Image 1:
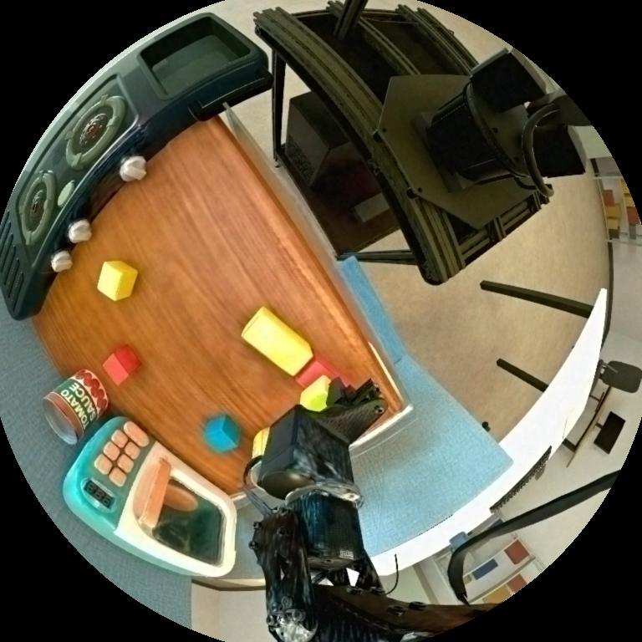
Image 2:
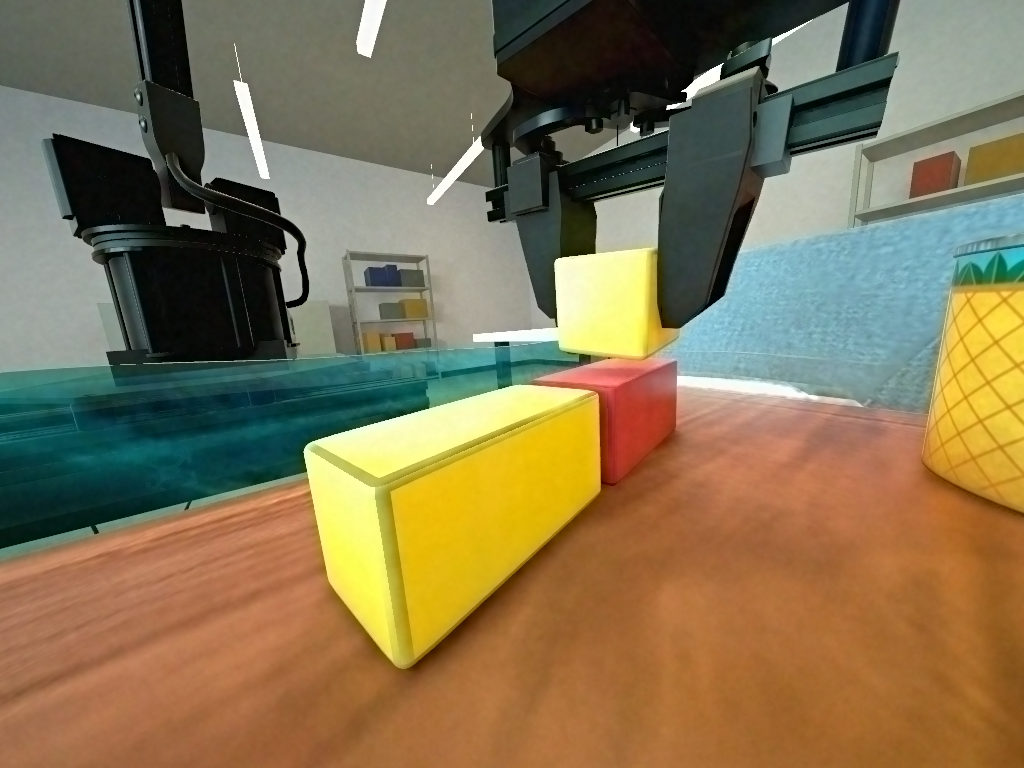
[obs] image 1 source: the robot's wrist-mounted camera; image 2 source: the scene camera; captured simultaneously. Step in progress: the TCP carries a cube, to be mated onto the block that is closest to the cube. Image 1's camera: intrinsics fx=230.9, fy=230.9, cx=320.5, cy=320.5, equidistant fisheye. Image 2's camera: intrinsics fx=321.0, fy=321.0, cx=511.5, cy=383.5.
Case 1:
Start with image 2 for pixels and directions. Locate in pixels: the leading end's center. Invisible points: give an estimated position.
(618, 345)
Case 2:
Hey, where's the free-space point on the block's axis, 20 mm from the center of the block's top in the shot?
(610, 311)
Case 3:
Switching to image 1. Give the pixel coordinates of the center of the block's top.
(329, 388)
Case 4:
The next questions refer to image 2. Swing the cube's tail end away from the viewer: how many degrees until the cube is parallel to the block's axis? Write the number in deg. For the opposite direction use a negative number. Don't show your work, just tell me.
10.4
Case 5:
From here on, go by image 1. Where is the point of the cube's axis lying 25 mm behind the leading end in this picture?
(323, 408)
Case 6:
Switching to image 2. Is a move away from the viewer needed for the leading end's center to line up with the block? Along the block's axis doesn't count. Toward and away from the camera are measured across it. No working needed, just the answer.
Yes
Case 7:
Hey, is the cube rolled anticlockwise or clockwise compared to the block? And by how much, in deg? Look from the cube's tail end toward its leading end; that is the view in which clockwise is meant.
Clockwise, 3.0°
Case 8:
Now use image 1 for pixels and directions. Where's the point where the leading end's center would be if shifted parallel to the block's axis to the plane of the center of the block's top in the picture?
(321, 388)
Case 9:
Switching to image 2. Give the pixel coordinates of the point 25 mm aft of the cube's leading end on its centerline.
(620, 266)
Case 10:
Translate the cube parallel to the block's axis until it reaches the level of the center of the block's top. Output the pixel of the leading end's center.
(619, 370)
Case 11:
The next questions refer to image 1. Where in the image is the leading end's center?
(323, 393)
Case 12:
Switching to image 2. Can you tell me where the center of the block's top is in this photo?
(611, 368)
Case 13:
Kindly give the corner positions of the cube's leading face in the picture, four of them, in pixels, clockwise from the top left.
(556, 351), (600, 333), (681, 339), (645, 363)
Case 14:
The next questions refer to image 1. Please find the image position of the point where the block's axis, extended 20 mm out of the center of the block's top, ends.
(333, 399)
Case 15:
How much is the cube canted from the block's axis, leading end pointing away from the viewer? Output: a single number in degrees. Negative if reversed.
5.2
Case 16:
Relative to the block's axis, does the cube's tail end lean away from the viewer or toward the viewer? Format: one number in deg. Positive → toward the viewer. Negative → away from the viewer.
5.2
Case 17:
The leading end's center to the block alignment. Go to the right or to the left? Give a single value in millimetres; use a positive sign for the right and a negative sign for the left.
7.2
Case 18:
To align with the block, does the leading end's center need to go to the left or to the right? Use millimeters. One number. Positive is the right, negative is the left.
7.2
